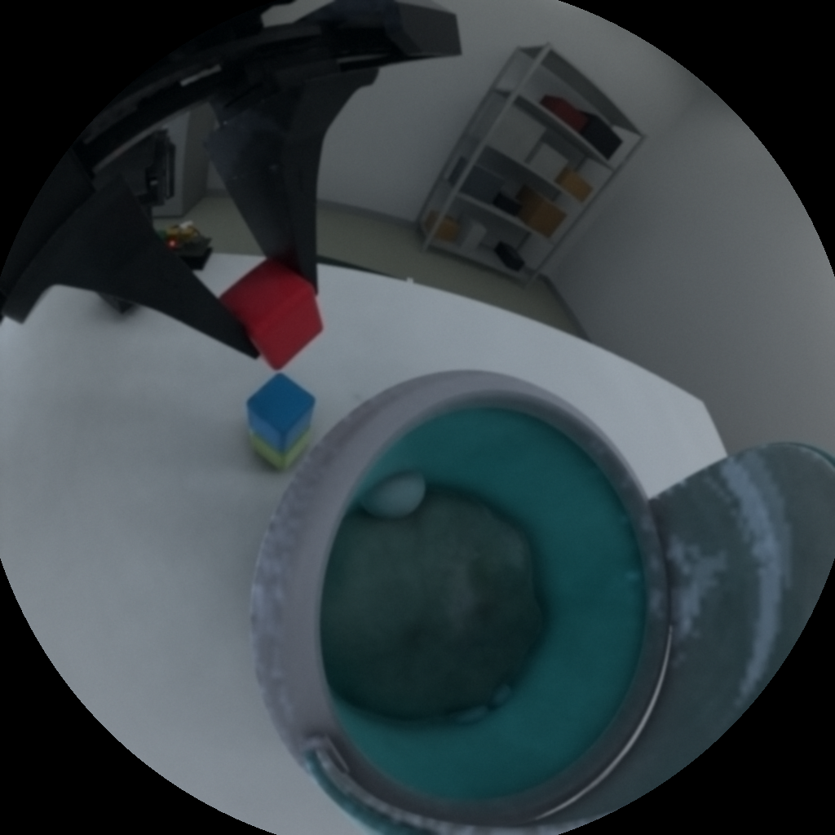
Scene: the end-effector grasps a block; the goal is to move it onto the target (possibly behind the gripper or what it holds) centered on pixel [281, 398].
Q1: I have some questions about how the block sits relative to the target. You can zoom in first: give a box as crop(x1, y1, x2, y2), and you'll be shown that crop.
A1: crop(190, 200, 470, 480)
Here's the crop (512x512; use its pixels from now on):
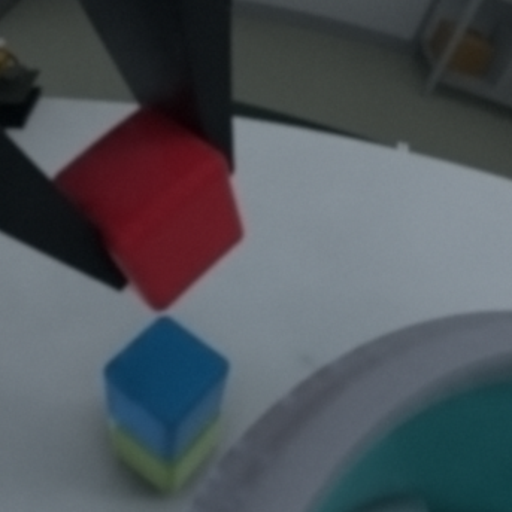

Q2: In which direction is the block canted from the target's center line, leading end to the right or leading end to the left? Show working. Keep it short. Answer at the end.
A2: Leading end at x=168, y=244
20 mm back along its center line: x=139, y=185
If it were straight, that would be at x=177, y=169
The difference has a component of 35.0 px to the left
At about 5.29 px/mm, that's 35.0 / 5.29 = 6.6 mm
Its back end leans asin(6.6 / 20) = 19° that way, so its leading end points to the right
Final answer: Right

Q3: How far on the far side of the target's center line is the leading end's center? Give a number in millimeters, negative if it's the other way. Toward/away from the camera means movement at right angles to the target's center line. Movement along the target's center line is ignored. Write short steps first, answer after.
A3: Leading end at x=168, y=244, target at x=167, y=363
Gap along the axis ≈ 38.2 mm
Pushed straight on, it lands at x=160, y=348
Its miss has a component of 14.3 px further from the camera
Scale that way ≈ 3.18 px/mm
Offset = 14.3 / 3.18 = 4.5 mm
Final answer: +4.5

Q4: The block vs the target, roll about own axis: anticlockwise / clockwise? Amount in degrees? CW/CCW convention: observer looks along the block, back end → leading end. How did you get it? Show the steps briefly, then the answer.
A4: Across its leading end, its midline runs from x=125, y=284 to x=210, y=208
Matched to the target, that would run from x=130, y=288 to x=205, y=204
So it's rolled about 8° clockwise
Final answer: 8° clockwise

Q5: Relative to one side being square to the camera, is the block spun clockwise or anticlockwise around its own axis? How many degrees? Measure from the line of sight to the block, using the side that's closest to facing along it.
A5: 17° anticlockwise

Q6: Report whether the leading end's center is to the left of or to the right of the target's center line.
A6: Left

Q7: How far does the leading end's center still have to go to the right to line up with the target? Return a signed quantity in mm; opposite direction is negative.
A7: +2.1

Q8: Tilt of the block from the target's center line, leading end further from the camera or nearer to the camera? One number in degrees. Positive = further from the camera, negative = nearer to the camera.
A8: +12

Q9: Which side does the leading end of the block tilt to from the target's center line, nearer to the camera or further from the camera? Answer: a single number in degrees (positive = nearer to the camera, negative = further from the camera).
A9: -12

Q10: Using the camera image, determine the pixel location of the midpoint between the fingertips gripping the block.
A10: x=170, y=216

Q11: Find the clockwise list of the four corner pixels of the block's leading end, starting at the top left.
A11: x=93, y=252, x=175, y=180, x=249, y=238, x=162, y=320

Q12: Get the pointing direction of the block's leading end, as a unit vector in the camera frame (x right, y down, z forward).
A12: [-0.11, 0.30, 0.95]
